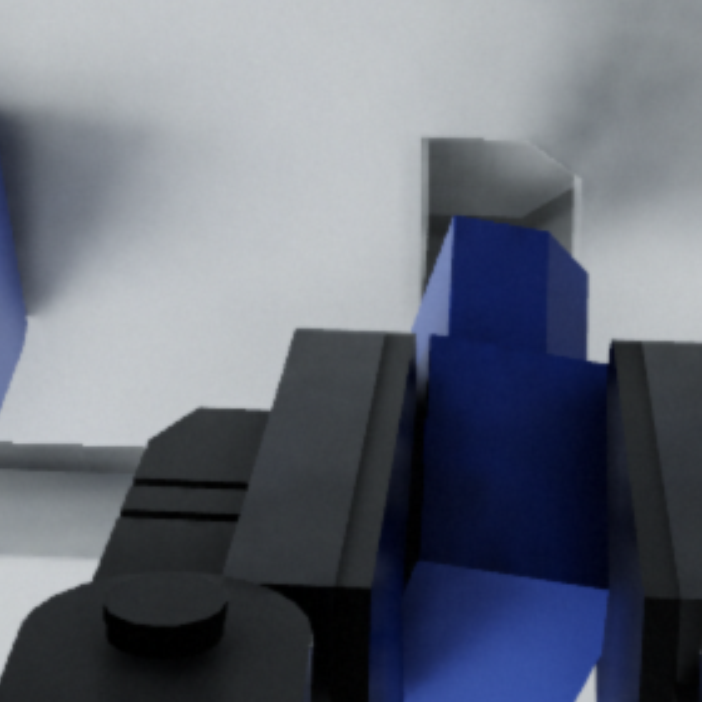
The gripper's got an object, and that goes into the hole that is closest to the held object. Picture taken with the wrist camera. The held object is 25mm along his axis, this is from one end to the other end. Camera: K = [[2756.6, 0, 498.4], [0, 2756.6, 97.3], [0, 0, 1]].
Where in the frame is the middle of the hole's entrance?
(499, 236)
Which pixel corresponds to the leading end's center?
(493, 314)
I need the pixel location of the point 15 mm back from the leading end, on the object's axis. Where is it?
(486, 517)
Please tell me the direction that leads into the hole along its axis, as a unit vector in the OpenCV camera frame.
[0.03, -0.74, 0.68]
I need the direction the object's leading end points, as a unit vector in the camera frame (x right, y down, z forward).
[0.03, -0.74, 0.67]
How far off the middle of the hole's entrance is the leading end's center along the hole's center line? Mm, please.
9.7 mm
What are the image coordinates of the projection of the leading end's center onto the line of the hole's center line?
(495, 353)
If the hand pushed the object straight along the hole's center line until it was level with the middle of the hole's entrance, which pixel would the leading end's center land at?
(497, 196)
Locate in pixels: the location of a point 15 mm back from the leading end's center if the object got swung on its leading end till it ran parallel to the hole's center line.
(486, 515)
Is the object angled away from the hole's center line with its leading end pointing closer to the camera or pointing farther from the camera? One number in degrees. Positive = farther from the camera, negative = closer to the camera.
-1
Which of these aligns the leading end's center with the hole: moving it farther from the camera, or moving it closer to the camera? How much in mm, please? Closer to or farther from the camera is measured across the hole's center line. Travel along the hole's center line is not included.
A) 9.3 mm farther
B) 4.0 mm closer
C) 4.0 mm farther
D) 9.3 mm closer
C
